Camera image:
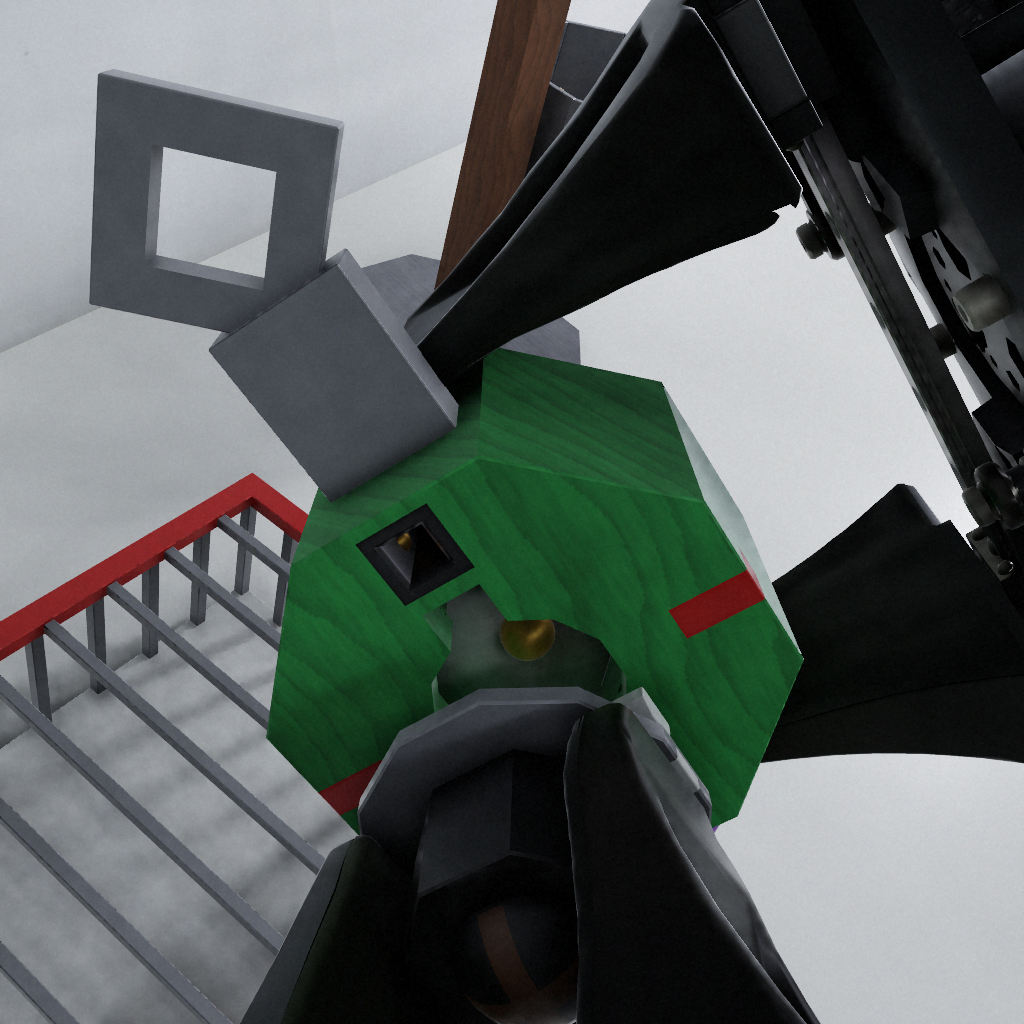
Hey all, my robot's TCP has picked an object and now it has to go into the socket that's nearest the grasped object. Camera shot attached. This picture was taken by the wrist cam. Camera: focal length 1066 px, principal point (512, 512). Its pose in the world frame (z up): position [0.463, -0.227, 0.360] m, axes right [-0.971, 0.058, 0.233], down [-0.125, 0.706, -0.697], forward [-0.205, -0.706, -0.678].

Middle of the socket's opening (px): (529, 699)
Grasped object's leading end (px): (535, 760)
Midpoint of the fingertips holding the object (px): (518, 839)
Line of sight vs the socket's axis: 38 degrees
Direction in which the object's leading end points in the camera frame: [0.03, -0.42, 0.91]
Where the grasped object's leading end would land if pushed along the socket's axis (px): (534, 730)
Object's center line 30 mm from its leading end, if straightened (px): (543, 955)
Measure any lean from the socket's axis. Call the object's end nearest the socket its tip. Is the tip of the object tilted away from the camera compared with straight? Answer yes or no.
yes
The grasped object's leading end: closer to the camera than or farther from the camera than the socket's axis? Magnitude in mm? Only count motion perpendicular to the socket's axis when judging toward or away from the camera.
Farther, 5 mm
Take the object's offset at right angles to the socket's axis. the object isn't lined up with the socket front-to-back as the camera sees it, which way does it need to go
forward, toward the camera
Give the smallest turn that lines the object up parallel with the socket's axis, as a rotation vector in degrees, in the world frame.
[-3, 0, 2]
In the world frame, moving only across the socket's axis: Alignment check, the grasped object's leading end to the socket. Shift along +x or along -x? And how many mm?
+x, 2 mm
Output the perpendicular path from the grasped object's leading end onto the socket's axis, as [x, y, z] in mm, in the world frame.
[1.7, -1.6, 4.7]
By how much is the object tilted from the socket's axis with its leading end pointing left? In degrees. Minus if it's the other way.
-2
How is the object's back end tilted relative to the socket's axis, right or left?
Left
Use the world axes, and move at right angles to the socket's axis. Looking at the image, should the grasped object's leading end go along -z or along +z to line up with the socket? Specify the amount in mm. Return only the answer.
+z, 5 mm
